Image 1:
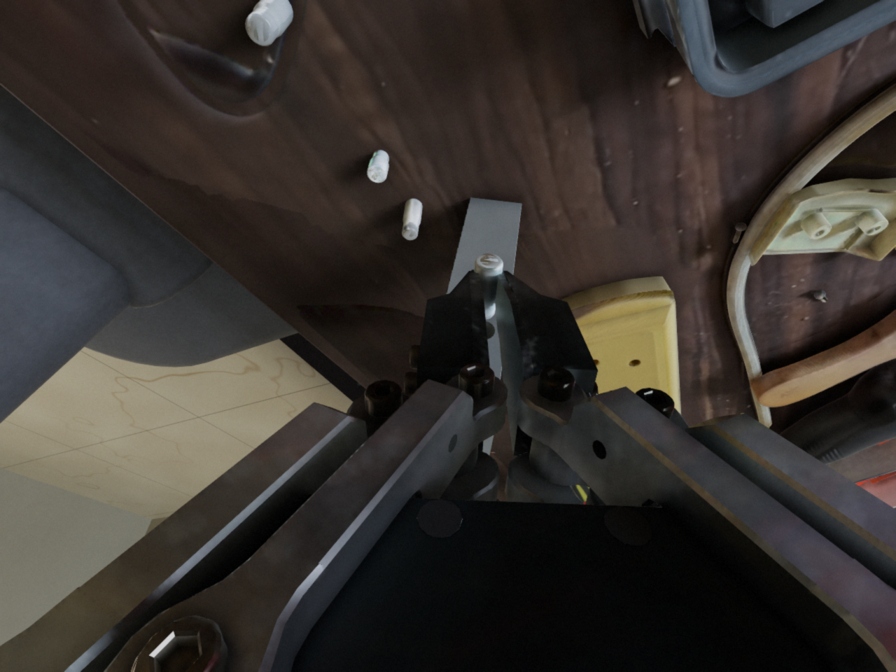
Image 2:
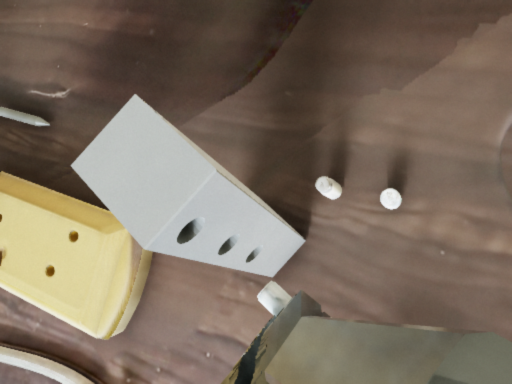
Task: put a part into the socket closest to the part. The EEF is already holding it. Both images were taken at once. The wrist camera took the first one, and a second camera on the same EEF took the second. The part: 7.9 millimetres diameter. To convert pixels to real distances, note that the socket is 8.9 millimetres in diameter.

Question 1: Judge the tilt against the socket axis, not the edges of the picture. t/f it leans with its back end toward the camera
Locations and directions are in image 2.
false

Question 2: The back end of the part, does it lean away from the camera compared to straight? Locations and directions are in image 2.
Yes

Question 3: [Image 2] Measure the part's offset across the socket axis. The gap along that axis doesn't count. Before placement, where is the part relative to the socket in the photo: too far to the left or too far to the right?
It's too far to the left.

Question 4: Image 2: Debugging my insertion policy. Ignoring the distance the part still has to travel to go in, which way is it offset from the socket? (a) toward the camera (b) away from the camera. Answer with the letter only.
a

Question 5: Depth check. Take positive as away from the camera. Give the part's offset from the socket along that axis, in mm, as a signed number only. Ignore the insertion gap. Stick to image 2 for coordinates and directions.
-10
